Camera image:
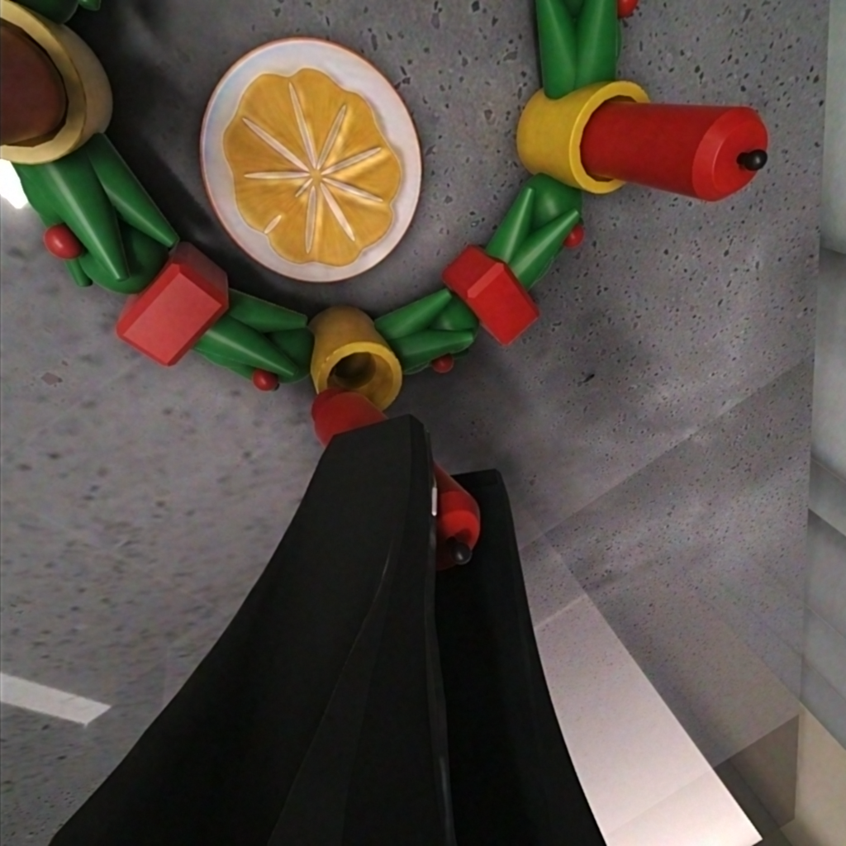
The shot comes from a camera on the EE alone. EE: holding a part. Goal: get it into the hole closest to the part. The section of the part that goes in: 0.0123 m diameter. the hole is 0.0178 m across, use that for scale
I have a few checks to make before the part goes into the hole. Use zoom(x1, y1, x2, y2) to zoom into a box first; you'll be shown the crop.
zoom(250, 240, 460, 450)
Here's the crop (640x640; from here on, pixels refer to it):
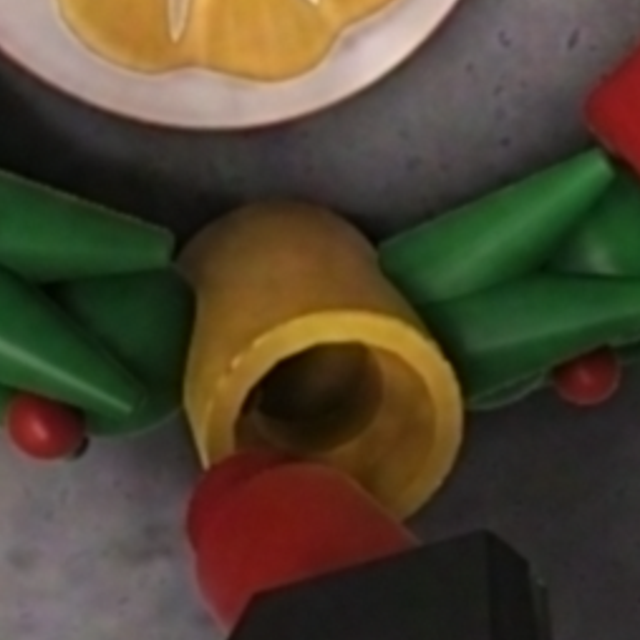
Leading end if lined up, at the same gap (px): x=346, y=455
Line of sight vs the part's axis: 29.6°
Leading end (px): x=249, y=507
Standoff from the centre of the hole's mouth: 3.9 mm
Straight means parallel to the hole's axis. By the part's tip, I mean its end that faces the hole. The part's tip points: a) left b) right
a
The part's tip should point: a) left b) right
b
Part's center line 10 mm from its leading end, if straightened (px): x=271, y=568
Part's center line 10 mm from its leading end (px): x=289, y=552
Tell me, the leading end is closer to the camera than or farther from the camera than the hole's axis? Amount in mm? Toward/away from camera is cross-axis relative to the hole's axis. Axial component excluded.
1.2 mm farther
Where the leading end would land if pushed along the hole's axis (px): x=241, y=485
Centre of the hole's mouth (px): x=336, y=435
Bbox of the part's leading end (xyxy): [181, 442, 314, 569]
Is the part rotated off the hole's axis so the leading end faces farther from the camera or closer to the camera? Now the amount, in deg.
4.0° farther
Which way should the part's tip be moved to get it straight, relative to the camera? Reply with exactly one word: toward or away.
toward
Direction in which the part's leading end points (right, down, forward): [-0.47, -0.40, 0.78]
